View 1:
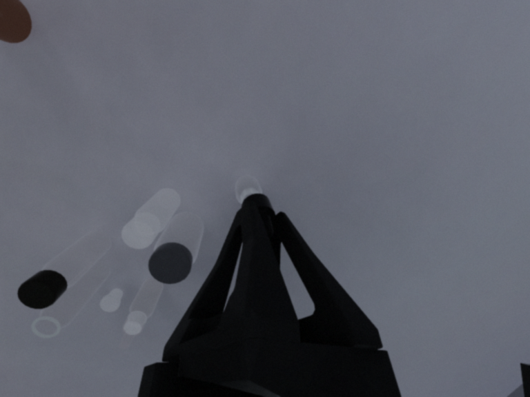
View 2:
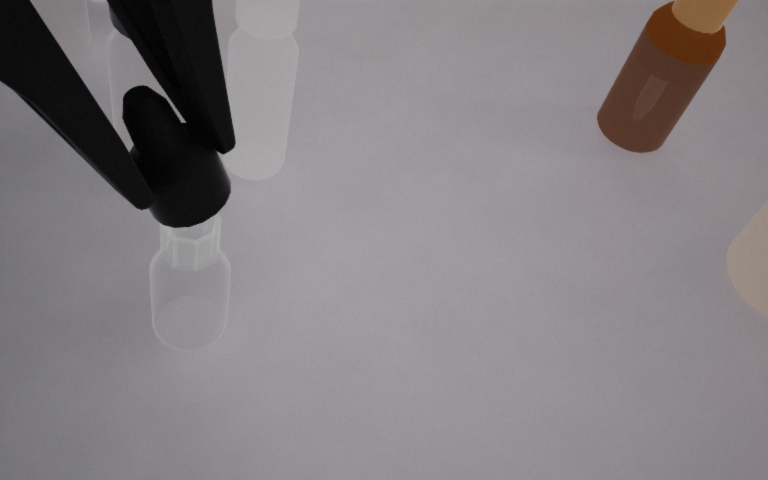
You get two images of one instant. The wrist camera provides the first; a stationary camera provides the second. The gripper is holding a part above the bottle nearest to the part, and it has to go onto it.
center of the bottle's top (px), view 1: (251, 201)
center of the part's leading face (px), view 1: (255, 205)
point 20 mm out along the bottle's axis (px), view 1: (253, 211)
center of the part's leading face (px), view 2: (190, 195)
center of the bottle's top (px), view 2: (191, 220)
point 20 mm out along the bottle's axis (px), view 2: (191, 160)
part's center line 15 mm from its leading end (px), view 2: (165, 146)
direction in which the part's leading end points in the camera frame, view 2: [0.15, 0.62, 0.77]
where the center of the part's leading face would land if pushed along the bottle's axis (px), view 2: (190, 228)
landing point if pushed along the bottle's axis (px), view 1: (254, 200)

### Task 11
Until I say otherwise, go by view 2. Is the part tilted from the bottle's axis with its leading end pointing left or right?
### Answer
right

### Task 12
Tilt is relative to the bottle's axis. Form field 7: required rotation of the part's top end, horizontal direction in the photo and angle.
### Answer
Right, 19°

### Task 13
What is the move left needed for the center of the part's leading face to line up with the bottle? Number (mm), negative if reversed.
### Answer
-0.2

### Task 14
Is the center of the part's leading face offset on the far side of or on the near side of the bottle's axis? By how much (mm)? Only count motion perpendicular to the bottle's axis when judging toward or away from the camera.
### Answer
near side, 2.3 mm

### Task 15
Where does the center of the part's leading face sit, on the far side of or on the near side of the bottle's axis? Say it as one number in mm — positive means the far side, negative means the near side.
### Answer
-2.3
